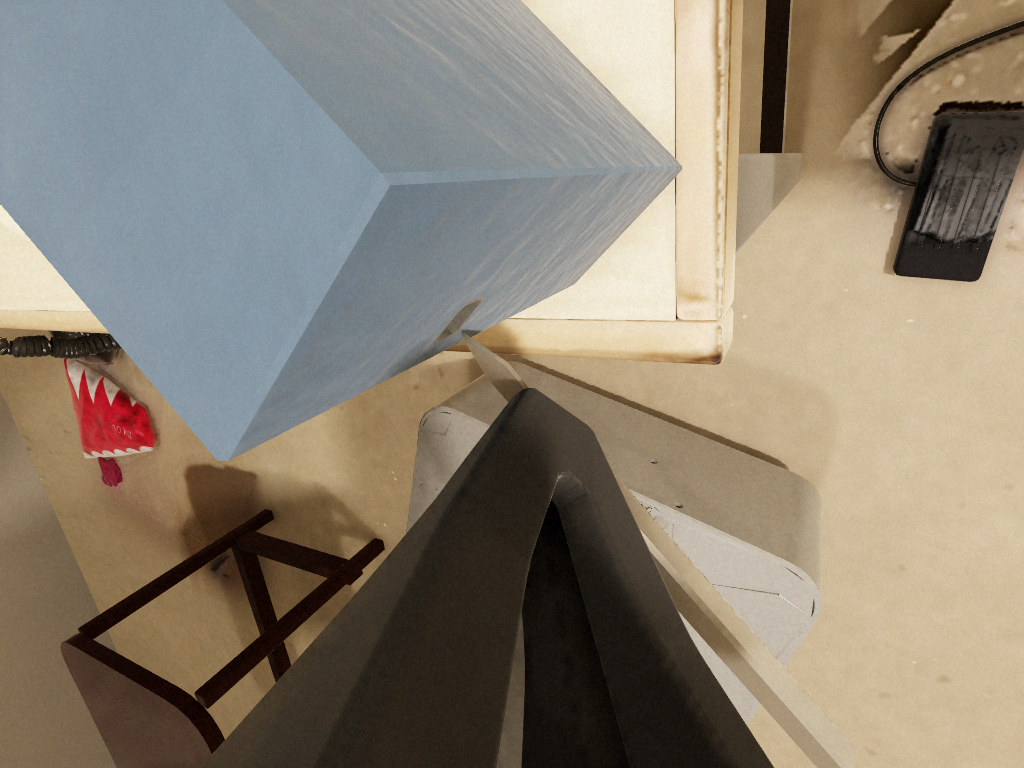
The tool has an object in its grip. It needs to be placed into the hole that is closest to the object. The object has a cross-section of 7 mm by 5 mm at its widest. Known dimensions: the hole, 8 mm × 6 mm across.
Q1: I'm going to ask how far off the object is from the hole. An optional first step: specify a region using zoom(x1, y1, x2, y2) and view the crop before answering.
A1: zoom(390, 270, 540, 420)
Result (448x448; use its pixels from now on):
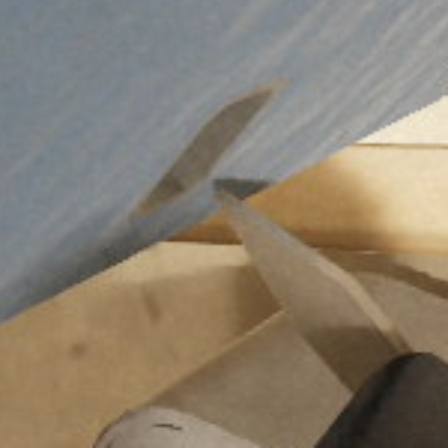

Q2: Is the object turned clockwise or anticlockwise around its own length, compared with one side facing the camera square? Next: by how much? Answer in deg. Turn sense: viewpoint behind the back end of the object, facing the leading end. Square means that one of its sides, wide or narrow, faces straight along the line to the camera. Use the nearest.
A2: clockwise, 36 degrees

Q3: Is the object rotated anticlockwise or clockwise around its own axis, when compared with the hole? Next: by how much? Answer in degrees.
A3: anticlockwise, 20 degrees

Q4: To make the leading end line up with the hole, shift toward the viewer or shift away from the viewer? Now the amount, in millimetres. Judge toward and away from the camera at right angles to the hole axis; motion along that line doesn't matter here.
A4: toward, 5 mm

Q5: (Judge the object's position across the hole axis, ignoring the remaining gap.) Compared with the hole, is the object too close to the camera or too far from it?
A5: Too far

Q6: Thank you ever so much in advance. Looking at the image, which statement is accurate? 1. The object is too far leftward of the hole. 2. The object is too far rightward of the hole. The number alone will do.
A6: 1

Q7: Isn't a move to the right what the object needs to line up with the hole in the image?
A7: Yes

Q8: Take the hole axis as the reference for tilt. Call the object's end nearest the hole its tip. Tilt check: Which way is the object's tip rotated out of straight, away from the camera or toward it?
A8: The tip is rotated 10° toward the camera.

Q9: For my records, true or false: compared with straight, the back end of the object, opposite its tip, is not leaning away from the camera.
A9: False
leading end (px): [218, 191]
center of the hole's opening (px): [206, 150]
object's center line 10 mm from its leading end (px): [343, 333]
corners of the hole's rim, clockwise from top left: [217, 109], [280, 83], [195, 186], [131, 216]
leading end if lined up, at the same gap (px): [219, 164]
